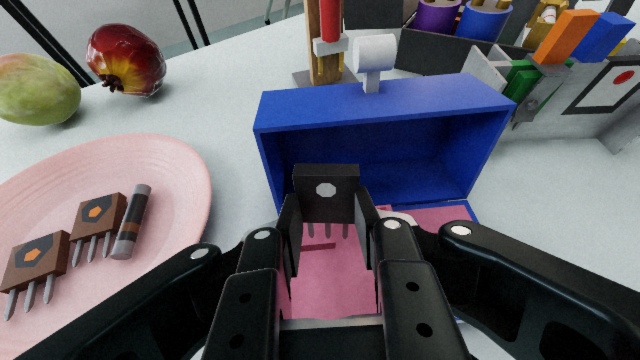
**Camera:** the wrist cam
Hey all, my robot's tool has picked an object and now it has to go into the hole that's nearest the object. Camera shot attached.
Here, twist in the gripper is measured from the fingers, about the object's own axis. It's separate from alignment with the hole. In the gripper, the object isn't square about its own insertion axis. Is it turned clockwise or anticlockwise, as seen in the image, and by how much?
clockwise, 6°
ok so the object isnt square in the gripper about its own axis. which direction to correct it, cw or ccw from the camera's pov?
ccw
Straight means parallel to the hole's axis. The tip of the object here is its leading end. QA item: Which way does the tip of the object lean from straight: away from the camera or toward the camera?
The tip leans 11° toward the camera.
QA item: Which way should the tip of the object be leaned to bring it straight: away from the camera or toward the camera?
The tip should be leaned 11° away from the camera.
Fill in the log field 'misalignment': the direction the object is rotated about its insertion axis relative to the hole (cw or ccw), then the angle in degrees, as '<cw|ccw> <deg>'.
cw 8
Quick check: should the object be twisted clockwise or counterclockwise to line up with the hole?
counterclockwise
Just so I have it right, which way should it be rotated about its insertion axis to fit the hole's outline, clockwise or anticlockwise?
Anticlockwise
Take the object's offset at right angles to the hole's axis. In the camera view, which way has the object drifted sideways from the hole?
To the right
